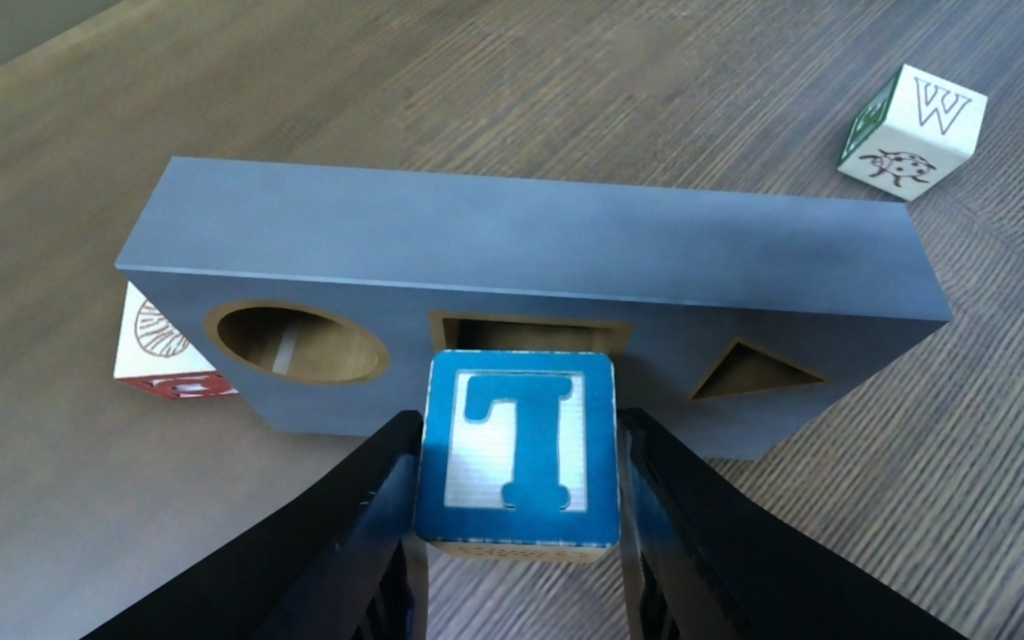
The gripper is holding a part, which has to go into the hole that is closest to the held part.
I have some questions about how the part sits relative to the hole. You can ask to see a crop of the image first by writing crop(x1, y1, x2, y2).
crop(410, 250, 800, 640)
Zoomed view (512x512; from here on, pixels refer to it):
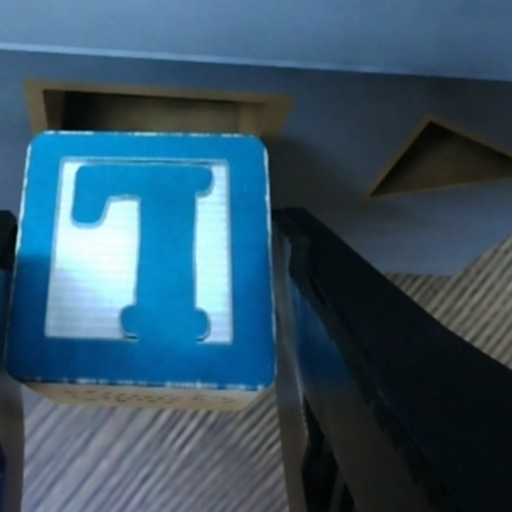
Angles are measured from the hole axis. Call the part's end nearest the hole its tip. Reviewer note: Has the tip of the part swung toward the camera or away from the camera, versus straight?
The tip has swung 3° toward the camera.
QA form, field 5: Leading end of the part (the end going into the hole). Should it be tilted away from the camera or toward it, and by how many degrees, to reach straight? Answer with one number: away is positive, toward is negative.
3°
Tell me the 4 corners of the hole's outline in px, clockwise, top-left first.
(42, 88), (273, 103), (237, 193), (55, 182)
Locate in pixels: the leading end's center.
(149, 173)
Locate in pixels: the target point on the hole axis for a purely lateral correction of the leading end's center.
(149, 185)
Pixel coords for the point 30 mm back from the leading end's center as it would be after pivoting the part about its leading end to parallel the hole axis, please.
(140, 393)
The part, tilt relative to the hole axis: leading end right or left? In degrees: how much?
left, 1°
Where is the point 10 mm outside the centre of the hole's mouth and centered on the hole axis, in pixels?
(148, 207)
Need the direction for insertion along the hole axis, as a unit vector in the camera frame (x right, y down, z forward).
[0.05, -0.85, 0.52]
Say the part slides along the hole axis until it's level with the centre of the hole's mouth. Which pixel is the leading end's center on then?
(151, 135)
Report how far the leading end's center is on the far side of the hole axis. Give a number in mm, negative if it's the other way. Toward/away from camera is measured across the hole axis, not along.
-4
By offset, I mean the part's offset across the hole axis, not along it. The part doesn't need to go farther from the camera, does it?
Yes, it does.
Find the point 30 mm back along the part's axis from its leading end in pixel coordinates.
(142, 395)
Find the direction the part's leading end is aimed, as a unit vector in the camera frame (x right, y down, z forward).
[0.04, -0.88, 0.47]
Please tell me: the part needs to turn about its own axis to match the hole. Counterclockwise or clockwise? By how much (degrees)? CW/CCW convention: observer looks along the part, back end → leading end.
clockwise, 5°
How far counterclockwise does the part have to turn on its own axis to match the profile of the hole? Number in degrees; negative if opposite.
-5
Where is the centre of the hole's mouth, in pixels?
(151, 147)
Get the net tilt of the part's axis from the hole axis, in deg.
3°
